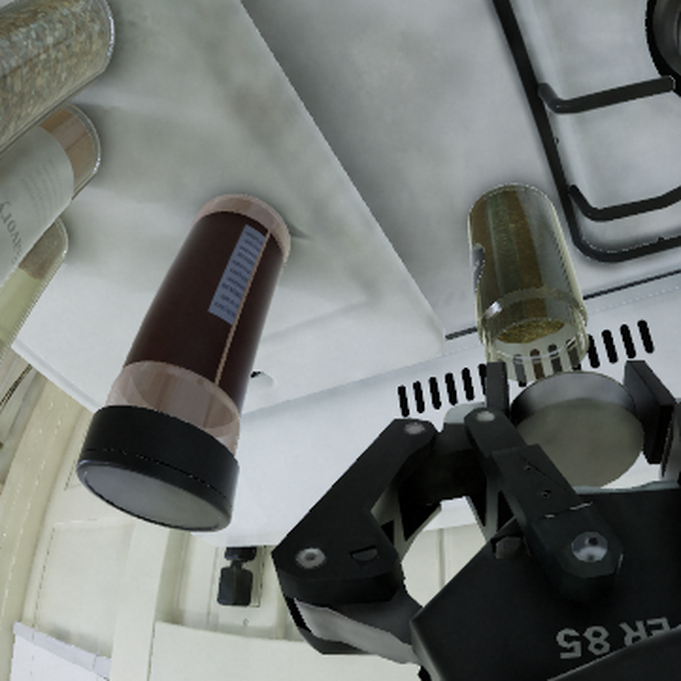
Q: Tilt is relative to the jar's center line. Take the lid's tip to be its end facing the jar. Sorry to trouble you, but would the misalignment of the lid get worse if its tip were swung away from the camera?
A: Yes
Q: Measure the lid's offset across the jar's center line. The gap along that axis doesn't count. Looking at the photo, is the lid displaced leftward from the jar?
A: No
